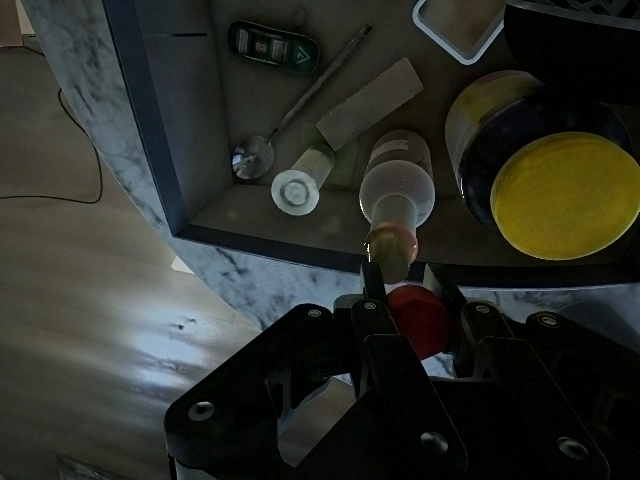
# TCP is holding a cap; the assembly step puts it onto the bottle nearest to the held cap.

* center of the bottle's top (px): (388, 268)
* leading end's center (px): (409, 312)
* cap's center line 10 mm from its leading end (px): (415, 324)
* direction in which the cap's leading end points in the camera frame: [0.02, -0.24, 0.97]
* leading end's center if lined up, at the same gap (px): (384, 309)
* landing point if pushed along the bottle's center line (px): (410, 271)

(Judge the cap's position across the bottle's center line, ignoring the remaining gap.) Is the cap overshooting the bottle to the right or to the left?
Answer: right

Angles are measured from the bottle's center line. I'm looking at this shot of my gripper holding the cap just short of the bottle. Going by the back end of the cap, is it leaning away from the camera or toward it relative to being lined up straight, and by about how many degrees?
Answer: Toward the camera, 15.0°

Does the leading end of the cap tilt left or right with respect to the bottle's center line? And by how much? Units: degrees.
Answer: left, 11.5°

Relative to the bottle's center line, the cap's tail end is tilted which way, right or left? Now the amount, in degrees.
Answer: right, 11.5°
